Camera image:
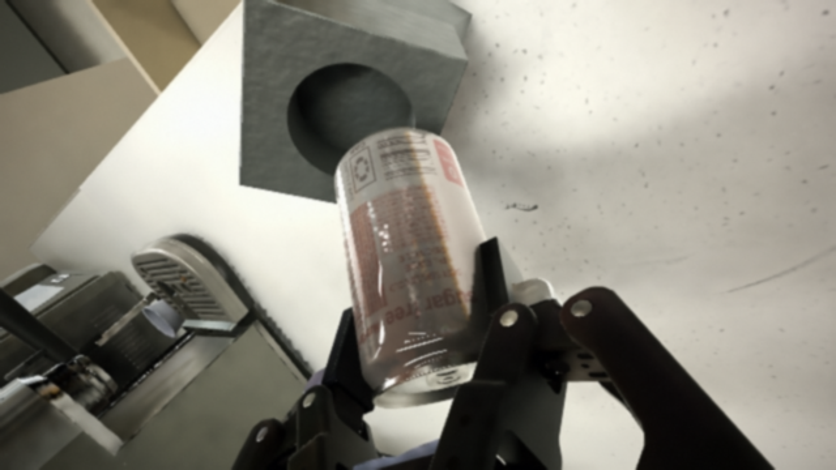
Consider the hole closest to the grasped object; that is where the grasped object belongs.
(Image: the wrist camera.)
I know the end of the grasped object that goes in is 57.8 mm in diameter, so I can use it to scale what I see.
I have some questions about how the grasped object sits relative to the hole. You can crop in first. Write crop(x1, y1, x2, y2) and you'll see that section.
crop(100, 0, 570, 470)
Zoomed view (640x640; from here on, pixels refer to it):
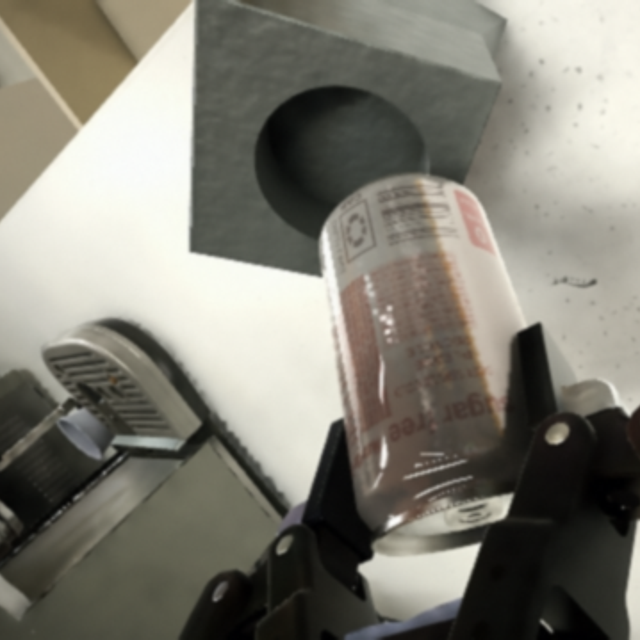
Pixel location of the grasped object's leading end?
(399, 222)
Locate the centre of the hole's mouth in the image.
(343, 173)
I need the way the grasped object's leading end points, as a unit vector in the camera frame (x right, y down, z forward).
[-0.22, -0.82, 0.52]
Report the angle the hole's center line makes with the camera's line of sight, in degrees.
28.3
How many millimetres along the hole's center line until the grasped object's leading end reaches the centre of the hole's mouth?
7.5 mm
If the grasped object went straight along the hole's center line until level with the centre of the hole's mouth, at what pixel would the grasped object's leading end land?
(399, 210)
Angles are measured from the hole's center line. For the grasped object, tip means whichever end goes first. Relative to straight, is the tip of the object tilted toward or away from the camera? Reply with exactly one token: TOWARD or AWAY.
TOWARD
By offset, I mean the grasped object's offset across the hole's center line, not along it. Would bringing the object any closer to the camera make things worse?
No
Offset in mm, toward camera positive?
-13.7 mm
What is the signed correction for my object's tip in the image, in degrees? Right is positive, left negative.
10.0°
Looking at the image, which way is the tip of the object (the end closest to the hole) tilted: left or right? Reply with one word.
left
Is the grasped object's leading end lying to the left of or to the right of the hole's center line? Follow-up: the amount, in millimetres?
19.5 mm right
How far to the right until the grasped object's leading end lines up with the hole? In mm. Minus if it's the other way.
-19.5
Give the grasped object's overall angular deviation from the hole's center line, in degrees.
17.0
